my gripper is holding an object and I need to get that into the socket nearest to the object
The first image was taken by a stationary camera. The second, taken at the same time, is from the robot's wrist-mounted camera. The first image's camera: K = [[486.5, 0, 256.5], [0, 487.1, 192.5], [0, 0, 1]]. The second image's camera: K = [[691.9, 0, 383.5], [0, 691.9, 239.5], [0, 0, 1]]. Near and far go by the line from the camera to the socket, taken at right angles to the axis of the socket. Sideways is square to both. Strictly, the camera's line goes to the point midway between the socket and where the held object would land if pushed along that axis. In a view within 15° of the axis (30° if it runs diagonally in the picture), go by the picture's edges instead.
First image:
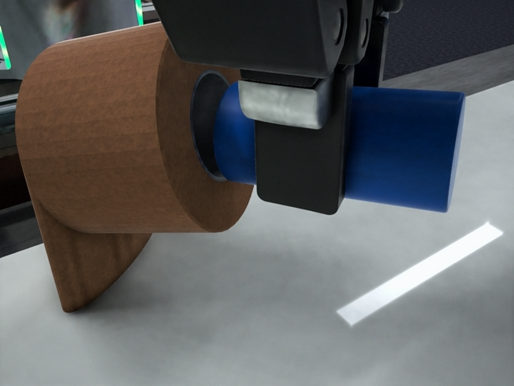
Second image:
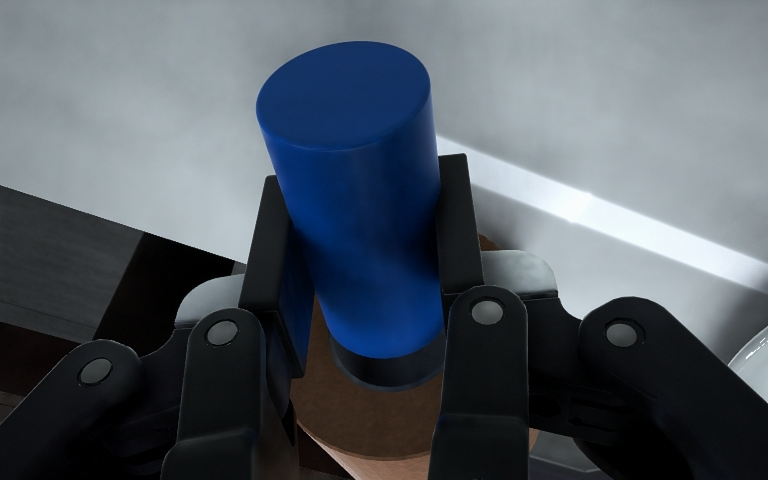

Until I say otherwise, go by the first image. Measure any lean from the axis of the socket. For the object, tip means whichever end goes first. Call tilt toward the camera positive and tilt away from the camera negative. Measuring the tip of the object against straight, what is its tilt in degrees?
-3°
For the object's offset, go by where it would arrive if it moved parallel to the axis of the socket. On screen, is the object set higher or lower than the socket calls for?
lower
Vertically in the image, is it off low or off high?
Low
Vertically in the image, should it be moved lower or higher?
Higher
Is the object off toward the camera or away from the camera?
away from the camera
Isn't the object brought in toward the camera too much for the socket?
No
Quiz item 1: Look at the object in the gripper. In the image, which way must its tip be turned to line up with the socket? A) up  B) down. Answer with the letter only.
B
